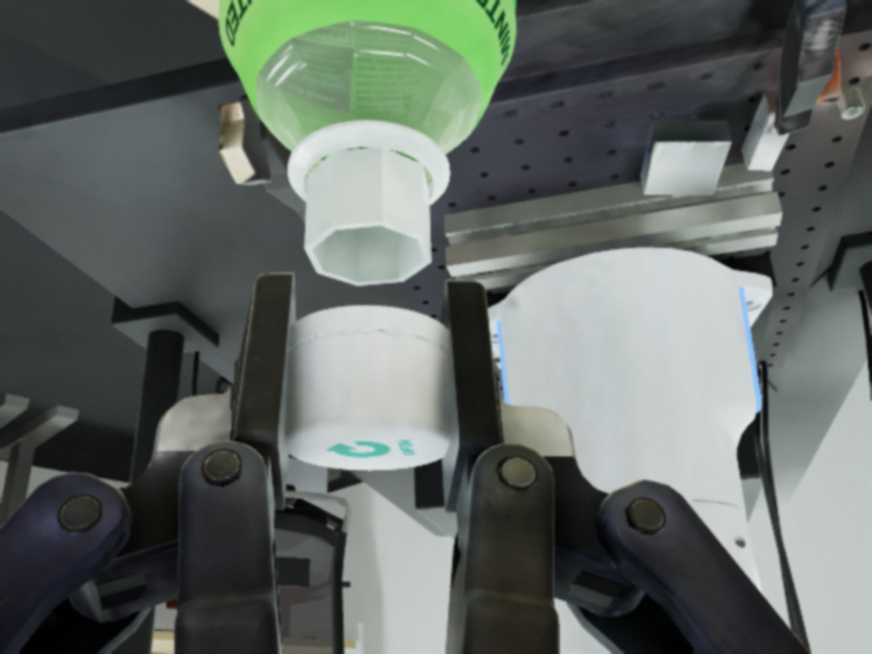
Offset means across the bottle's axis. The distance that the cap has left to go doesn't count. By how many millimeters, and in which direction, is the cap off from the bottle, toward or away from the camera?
2.4 mm toward the camera
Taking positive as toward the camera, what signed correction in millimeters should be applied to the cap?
-2.4 mm
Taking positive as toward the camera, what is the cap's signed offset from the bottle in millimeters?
+2.4 mm
